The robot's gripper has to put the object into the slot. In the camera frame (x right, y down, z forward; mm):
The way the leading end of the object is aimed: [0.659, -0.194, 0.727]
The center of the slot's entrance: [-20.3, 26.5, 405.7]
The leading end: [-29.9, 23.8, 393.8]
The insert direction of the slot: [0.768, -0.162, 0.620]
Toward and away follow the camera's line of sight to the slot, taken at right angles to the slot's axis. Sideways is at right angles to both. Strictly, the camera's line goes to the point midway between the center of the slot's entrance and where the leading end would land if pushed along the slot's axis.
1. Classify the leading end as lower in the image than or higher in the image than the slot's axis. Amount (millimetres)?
4.3 mm higher

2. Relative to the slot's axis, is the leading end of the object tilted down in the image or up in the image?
Up

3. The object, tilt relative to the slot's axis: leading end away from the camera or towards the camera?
Away

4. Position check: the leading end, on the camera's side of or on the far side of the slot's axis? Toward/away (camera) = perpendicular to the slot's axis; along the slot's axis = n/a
Camera's side
